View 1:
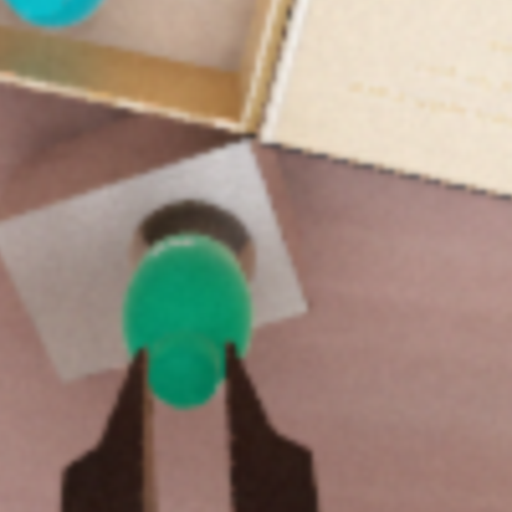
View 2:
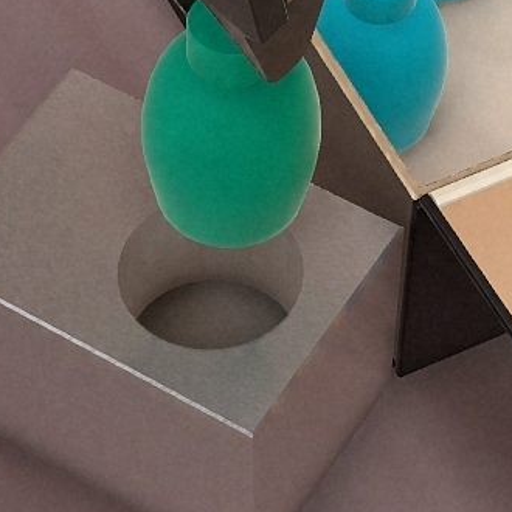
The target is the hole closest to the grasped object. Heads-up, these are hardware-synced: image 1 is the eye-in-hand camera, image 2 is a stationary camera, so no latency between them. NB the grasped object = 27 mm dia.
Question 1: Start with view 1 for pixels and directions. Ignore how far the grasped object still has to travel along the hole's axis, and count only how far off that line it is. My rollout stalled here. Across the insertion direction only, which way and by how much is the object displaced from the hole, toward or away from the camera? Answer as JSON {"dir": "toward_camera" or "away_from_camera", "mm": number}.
{"dir": "toward_camera", "mm": 4.1}

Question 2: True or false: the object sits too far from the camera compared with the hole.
False

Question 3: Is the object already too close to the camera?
Yes
